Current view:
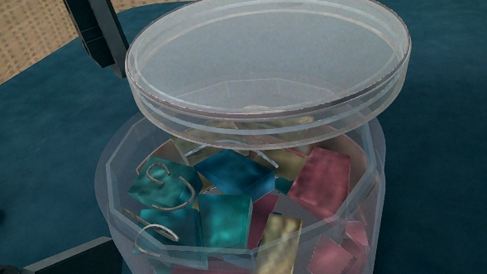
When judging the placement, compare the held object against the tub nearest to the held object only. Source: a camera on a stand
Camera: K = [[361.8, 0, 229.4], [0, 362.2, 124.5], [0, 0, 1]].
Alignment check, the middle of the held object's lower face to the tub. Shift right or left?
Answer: Left
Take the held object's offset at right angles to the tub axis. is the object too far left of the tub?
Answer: no
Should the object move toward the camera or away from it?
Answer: toward
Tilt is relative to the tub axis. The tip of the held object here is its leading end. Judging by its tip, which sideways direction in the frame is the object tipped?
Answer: Left
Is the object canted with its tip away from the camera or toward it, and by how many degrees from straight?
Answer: Tip away from the camera, 4°
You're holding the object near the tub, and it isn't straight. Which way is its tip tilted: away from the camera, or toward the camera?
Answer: away
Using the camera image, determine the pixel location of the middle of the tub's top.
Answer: [234, 140]
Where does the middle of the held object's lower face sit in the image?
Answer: [262, 62]
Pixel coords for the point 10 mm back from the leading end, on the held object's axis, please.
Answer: [261, 38]
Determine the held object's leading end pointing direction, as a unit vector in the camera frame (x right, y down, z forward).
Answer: [0.12, 0.78, 0.62]
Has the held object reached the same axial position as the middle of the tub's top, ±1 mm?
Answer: No
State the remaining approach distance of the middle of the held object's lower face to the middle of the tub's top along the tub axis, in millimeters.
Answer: 15 mm
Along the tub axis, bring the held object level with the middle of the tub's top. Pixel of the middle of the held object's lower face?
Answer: [266, 96]
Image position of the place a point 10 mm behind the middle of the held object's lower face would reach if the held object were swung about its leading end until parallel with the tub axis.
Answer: [259, 37]
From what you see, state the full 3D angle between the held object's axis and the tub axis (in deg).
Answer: 5
